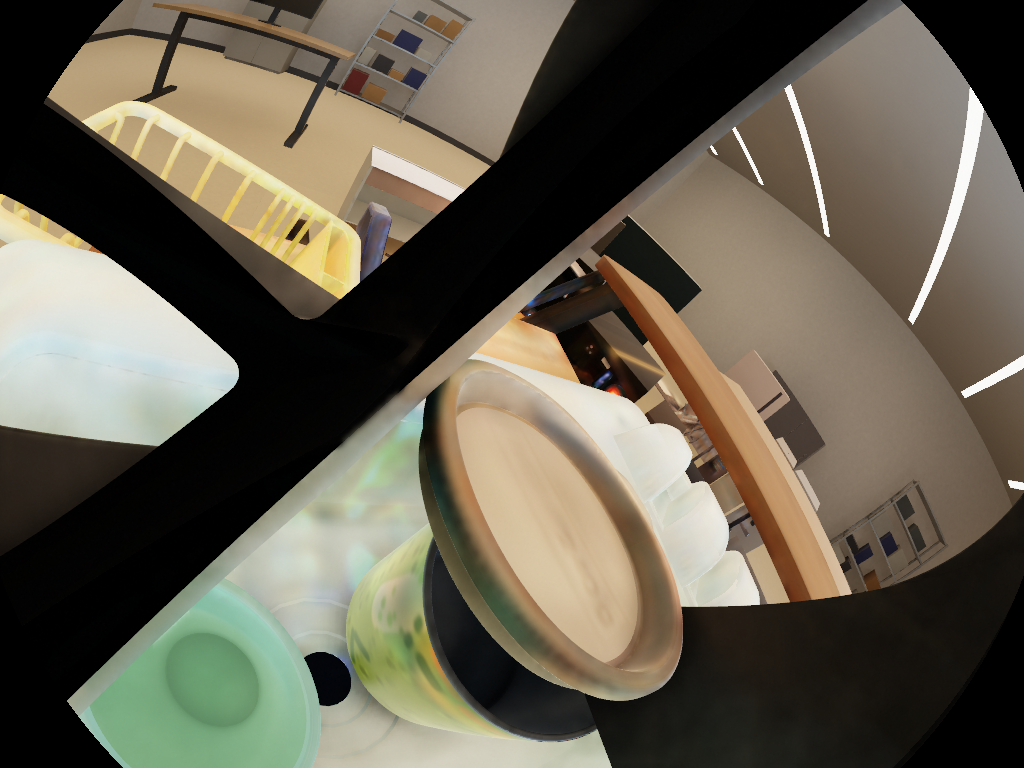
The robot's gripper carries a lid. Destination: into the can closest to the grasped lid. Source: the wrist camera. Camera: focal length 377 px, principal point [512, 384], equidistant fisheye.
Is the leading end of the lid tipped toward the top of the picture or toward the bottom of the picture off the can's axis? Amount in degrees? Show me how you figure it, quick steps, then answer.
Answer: Leading end at [551, 527]
10 mm back along its center line: [596, 498]
If it were straight, that would be at [591, 503]
The difference has a component of 3.9 px toward the top of the picture
At about 5.84 px/mm, that's 3.9 / 5.84 = 0.7 mm
Its back end leans asin(0.7 / 10) = 4° that way, so its leading end points toward the bottom of the picture
So: down, 4°

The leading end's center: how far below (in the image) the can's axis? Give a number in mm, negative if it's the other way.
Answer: -14.1

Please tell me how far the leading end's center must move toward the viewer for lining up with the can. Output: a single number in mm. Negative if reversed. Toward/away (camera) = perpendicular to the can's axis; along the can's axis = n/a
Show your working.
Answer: Leading end at [551, 527], can at [558, 601]
Gap along the axis ≈ 15.0 mm
Pushed straight in, it lands at [503, 554]
Its miss has a component of 30.3 px toward the viewer
Scale that way ≈ 3.49 px/mm
Offset = 30.3 / 3.49 = 8.7 mm
So: -8.7

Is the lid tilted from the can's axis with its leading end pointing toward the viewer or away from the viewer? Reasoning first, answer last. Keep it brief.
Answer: Leading end at [551, 527]
10 mm back along its center line: [596, 498]
If it were straight, that would be at [591, 503]
The difference has a component of 8.2 px away from the viewer
At about 3.37 px/mm, that's 8.2 / 3.37 = 2.4 mm
Its back end leans asin(2.4 / 10) = 14° that way, so its leading end points toward the viewer
So: toward

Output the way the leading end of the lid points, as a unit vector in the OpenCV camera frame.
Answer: [-0.72, 0.63, 0.31]

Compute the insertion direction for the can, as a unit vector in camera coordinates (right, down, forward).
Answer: [-0.59, 0.61, 0.53]

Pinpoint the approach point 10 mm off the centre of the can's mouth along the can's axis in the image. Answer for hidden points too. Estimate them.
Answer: [592, 588]
